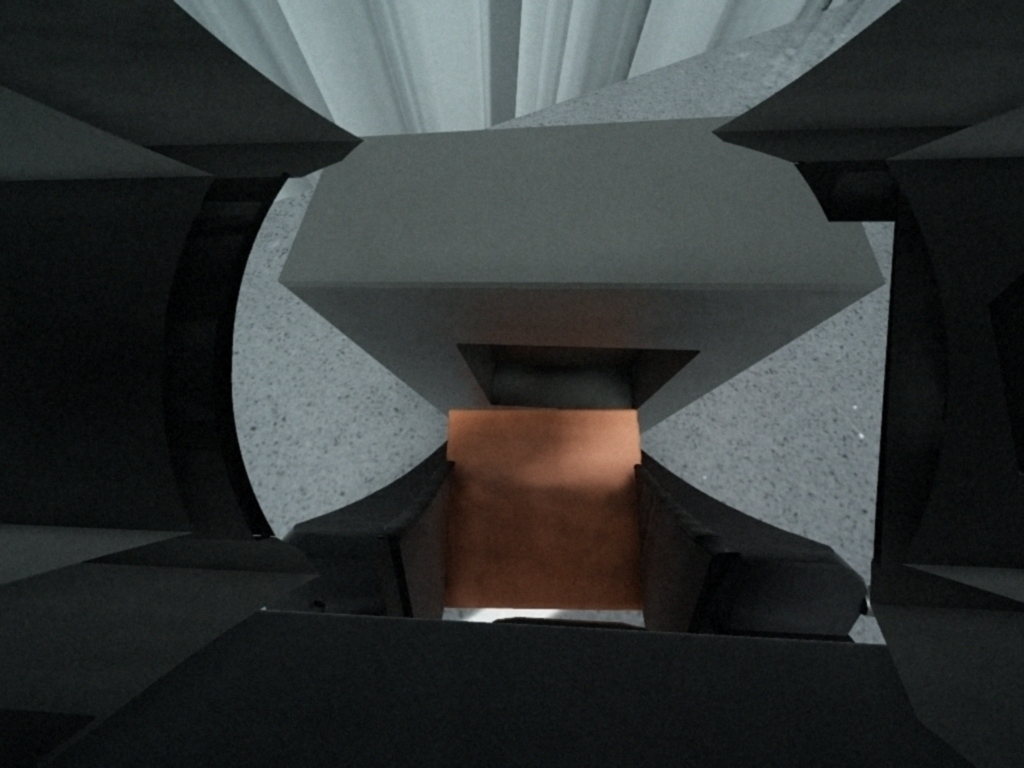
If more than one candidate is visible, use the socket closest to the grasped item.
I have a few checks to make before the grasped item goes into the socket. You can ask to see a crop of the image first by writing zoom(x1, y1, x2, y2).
zoom(410, 180, 870, 640)
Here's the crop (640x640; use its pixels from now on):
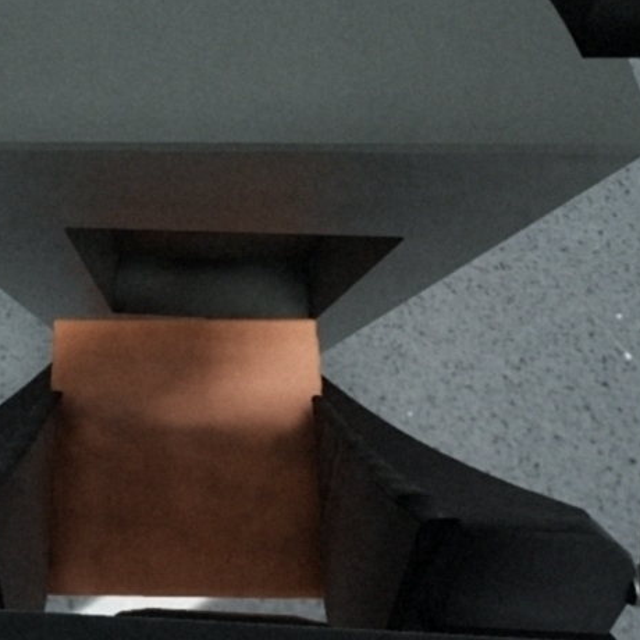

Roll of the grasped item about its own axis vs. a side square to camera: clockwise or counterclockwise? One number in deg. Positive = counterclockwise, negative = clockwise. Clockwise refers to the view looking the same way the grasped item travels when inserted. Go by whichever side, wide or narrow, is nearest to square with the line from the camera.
-3

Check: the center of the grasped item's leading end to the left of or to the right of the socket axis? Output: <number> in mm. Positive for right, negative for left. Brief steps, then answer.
Leading end at [177, 332], socket at [215, 286]
Gap along the axis ≈ 7.8 mm
Pushed straight in, it lands at [178, 308]
Its miss has a component of 35.8 px left
Scale that way ≈ 3.51 px/mm
Offset = 35.8 / 3.51 = 10.2 mm
Answer: -10.2

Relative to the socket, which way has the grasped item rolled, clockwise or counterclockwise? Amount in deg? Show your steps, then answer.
Across its leading end, its midline runs from [75, 332] to [280, 332]
Matched to the socket, that would run from [77, 333] to [282, 331]
So it's rolled about 4° clockwise
Answer: 4 degrees clockwise

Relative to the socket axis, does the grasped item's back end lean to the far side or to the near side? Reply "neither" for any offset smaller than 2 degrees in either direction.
Far side

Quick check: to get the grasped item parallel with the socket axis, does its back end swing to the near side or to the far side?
Near side

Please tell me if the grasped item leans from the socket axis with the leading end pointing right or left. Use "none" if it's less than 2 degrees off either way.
Left

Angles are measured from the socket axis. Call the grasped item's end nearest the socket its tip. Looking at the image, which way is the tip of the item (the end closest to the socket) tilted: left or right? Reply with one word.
left

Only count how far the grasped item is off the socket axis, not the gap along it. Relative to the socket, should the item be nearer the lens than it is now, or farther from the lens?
Nearer

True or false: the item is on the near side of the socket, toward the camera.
False

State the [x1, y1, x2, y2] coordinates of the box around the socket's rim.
[62, 227, 407, 323]

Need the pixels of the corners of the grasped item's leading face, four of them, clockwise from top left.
[52, 318], [317, 318], [256, 341], [90, 341]

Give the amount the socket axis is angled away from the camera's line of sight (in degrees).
70

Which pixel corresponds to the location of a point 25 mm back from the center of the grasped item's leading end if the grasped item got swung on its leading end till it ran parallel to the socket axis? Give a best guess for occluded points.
[172, 418]

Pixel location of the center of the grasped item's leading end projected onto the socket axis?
[214, 315]
